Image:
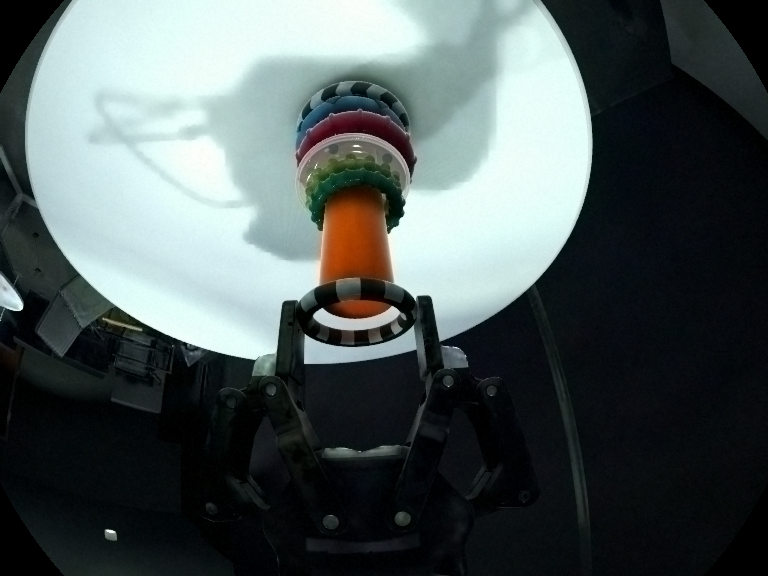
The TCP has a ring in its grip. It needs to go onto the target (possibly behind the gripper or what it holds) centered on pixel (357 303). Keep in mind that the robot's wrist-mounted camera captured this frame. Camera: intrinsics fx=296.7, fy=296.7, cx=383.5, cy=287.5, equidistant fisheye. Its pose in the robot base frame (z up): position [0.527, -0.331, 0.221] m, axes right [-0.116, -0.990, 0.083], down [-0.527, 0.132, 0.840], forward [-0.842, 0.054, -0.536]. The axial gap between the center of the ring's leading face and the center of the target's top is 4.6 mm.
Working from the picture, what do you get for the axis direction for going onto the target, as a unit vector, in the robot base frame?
[0.00, 0.00, -1.00]
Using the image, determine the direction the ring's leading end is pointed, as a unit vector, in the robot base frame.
[-0.01, 0.01, -1.00]
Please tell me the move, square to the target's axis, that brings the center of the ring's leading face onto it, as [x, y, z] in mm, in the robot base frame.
[-3.0, -0.2, 0.0]
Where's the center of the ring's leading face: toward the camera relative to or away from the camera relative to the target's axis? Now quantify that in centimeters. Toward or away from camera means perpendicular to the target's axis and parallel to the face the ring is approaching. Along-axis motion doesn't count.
toward, 0.29 cm
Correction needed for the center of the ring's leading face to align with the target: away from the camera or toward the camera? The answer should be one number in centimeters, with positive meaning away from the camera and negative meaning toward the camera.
0.29
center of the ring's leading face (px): [356, 308]
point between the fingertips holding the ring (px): [356, 298]
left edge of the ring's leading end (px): [299, 311]
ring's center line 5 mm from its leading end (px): [356, 317]
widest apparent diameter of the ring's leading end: 116 px
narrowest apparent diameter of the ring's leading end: 57 px
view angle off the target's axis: 60°
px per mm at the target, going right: 1.9
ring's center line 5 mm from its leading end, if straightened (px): [356, 317]
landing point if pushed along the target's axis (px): [355, 301]
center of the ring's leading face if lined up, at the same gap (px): [357, 311]
